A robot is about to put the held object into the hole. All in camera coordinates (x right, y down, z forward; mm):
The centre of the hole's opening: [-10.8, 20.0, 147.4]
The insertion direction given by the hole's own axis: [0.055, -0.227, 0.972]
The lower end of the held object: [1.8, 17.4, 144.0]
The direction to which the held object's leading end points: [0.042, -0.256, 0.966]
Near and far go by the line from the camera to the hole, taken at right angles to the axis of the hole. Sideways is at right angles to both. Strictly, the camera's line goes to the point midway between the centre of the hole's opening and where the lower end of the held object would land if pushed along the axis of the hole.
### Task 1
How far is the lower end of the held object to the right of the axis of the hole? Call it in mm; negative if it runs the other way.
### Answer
11.7

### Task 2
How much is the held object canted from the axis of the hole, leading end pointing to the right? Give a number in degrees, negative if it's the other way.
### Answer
-1

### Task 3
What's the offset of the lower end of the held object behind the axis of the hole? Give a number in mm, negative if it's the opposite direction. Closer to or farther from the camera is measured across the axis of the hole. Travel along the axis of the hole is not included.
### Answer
-6.2

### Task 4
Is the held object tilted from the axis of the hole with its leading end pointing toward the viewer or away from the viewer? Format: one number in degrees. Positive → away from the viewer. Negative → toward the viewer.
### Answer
-2
